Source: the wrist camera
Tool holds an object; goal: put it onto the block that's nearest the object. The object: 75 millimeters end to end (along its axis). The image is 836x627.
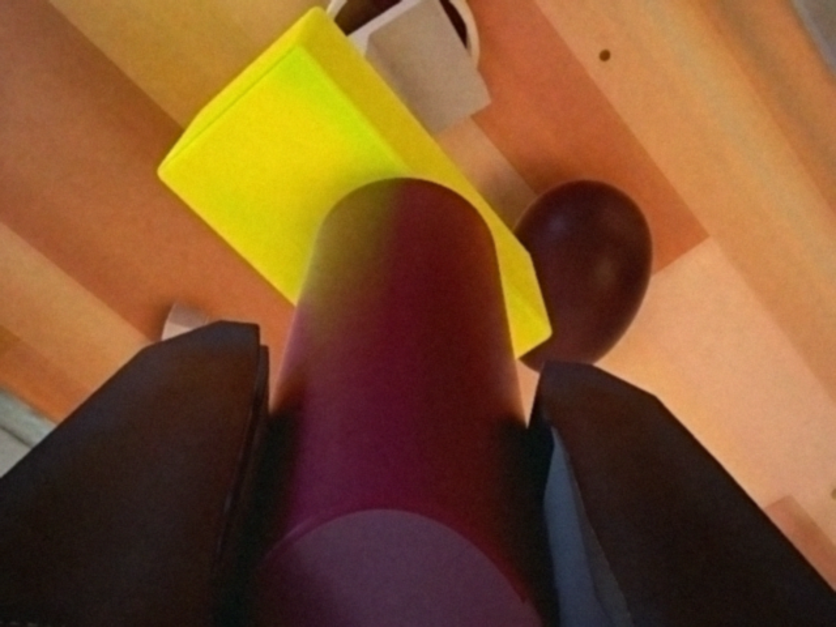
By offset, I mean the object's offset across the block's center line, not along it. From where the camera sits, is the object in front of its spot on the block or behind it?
in front

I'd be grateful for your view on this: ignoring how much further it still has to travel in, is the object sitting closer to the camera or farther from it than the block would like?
closer

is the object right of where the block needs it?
yes

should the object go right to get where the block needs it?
no

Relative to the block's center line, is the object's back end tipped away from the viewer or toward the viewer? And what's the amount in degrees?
0 degrees

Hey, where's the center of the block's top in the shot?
[366, 260]

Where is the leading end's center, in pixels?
[404, 261]

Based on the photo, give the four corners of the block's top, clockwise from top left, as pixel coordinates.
[150, 174], [297, 39], [557, 336], [418, 426]

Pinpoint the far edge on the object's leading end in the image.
[399, 338]

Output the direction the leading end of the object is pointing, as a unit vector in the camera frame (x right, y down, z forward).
[0.01, -0.52, 0.85]

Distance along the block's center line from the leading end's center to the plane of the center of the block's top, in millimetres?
3.4 mm

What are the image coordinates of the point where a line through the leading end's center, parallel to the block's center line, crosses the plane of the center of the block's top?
[404, 251]

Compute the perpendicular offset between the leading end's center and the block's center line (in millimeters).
5.9
